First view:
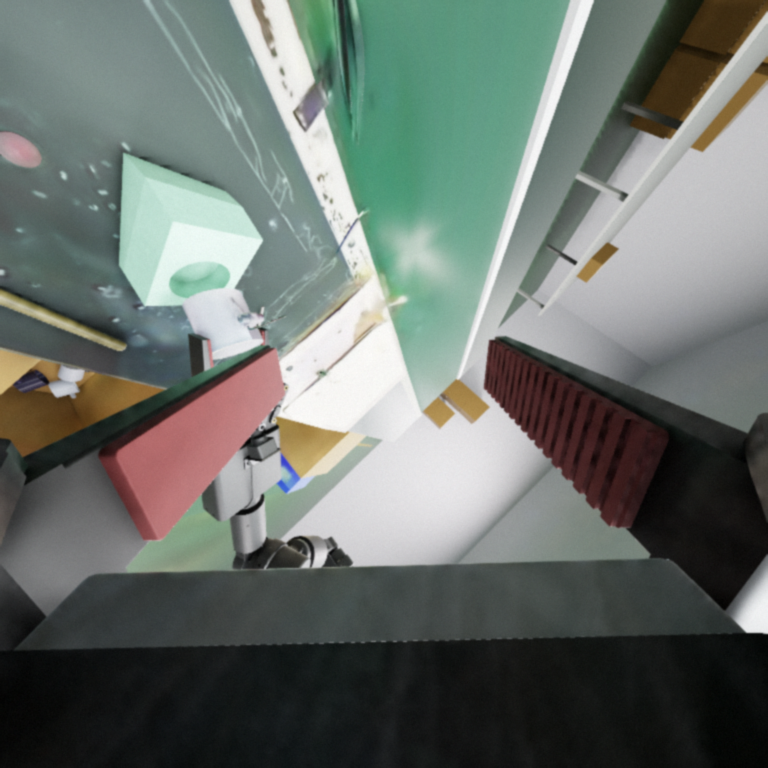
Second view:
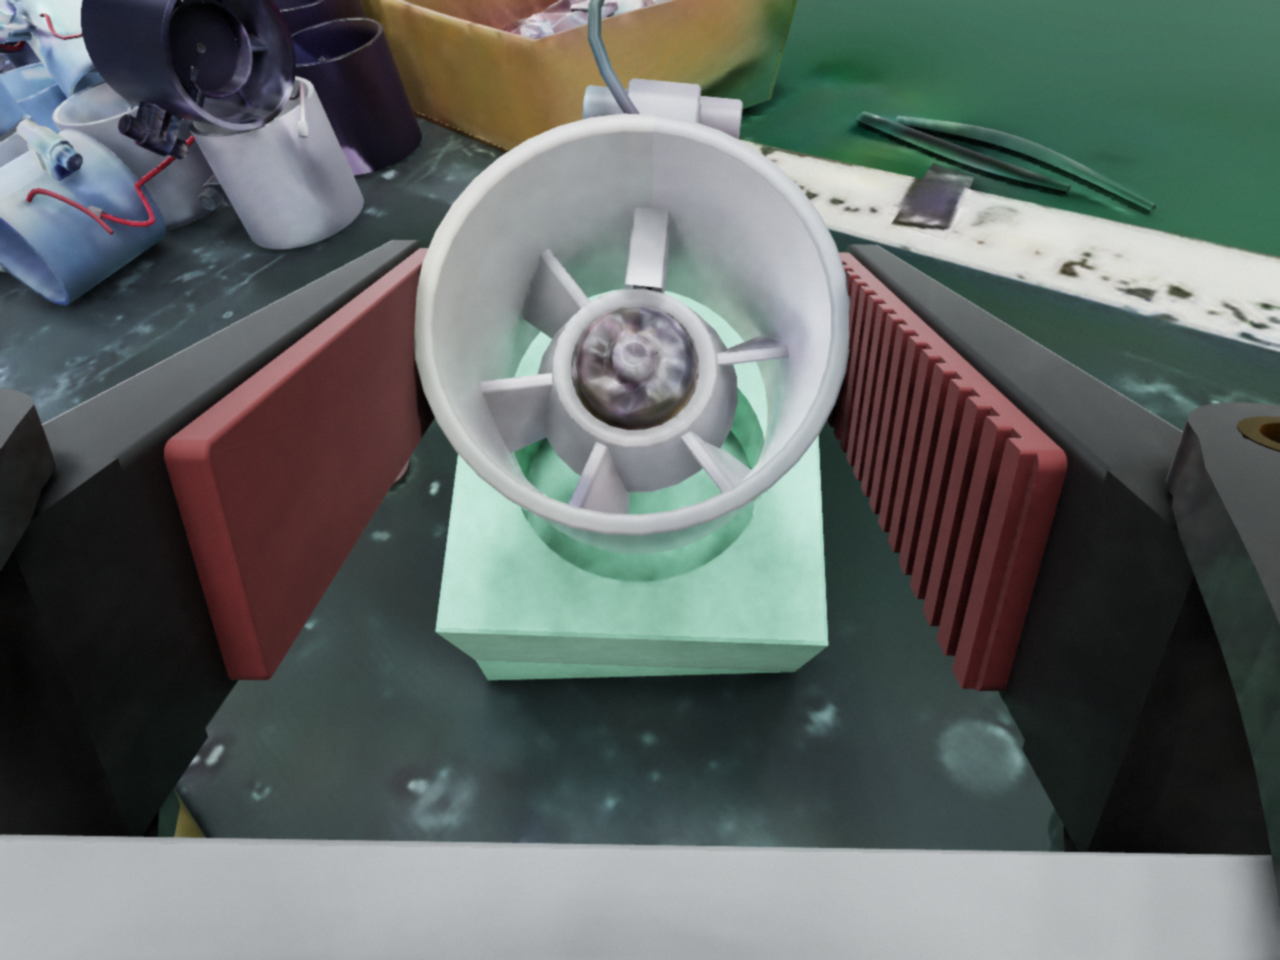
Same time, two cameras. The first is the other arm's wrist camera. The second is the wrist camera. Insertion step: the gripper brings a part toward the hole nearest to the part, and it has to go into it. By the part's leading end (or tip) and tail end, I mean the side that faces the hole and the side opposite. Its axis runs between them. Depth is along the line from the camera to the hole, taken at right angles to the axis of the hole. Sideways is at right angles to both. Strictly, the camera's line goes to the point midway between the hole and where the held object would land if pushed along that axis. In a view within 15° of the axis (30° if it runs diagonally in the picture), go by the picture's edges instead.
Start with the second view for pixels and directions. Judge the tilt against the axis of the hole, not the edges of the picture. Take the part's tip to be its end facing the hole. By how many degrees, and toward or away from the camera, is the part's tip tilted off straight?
13 degrees, away from the camera.
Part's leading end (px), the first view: (213, 300)
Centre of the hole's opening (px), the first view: (201, 281)
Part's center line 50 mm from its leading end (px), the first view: (234, 345)
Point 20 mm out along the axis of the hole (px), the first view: (211, 297)
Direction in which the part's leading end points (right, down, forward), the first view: [-0.37, -0.92, -0.11]
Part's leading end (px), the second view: (637, 412)
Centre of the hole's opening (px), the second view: (638, 456)
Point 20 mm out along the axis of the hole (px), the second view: (637, 418)
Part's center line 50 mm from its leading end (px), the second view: (632, 328)
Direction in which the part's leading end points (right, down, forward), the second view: [0.01, 0.14, 0.99]
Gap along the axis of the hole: 23.3 mm
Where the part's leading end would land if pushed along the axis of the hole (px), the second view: (639, 457)
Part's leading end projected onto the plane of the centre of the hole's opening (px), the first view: (201, 281)
